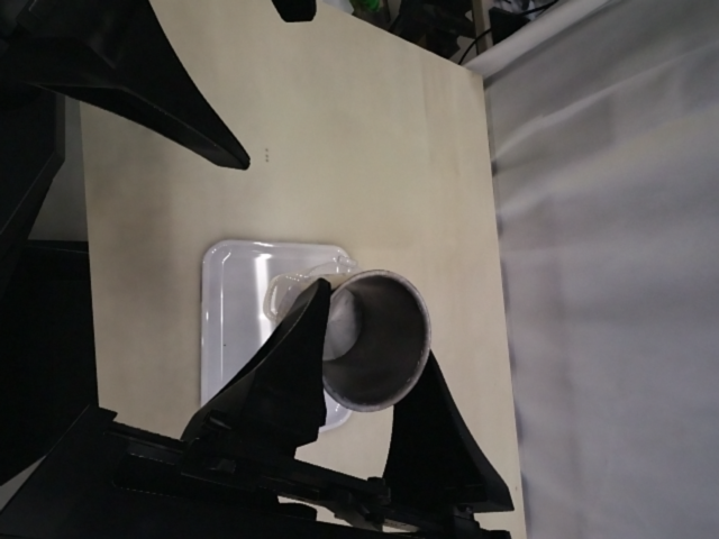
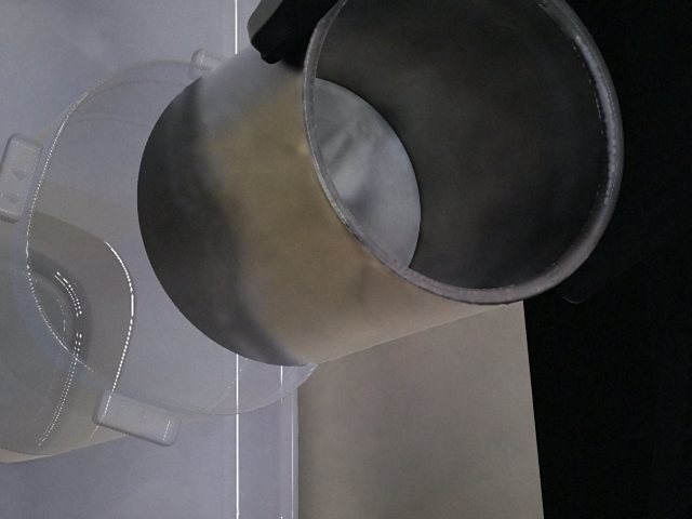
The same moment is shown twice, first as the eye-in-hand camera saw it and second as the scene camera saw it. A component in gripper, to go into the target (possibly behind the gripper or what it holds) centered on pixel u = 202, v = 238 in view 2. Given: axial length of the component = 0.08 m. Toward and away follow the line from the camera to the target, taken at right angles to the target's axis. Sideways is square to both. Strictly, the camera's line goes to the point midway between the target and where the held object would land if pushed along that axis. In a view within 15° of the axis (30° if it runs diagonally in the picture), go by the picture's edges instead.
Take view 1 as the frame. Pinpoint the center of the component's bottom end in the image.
(322, 319)
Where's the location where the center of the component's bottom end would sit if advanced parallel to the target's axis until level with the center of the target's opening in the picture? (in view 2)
(275, 214)
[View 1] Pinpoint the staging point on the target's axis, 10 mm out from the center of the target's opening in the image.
(346, 309)
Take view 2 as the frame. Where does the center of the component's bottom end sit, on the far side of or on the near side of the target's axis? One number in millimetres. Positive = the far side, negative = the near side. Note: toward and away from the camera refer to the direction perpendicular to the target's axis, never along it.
19.0
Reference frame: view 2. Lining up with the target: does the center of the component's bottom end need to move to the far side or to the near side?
Near side
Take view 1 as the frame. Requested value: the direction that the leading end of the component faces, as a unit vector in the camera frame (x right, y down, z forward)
[-0.49, 0.05, 0.87]
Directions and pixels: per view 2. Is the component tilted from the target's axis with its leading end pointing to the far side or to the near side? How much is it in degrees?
0 degrees
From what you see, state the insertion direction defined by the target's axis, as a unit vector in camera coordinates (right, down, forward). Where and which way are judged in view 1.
[-0.49, 0.06, 0.87]
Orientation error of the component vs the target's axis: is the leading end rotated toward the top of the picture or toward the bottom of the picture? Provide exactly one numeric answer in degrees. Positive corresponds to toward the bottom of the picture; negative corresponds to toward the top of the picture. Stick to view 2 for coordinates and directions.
1
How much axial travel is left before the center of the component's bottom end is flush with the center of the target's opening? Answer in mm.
3.9 mm
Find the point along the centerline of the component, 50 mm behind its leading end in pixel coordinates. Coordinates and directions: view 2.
(393, 157)
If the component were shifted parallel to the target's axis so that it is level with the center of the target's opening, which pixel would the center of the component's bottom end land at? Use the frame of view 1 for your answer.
(320, 319)
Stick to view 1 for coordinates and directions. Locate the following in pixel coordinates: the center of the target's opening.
(341, 308)
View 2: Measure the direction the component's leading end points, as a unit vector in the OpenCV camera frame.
[-0.47, 0.19, 0.86]
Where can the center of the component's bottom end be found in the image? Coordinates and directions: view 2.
(283, 211)
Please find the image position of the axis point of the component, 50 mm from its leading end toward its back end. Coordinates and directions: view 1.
(352, 329)
